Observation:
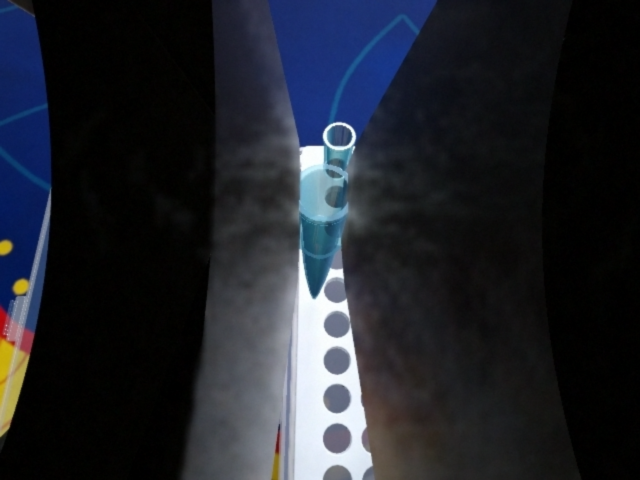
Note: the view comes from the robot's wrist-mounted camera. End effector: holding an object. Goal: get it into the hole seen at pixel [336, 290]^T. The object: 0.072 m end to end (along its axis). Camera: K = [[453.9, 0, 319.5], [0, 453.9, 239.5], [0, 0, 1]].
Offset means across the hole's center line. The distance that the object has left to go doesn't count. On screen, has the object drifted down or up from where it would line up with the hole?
Down
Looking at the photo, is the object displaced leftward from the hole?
Yes
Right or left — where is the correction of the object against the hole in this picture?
Right
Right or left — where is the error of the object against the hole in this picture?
Left
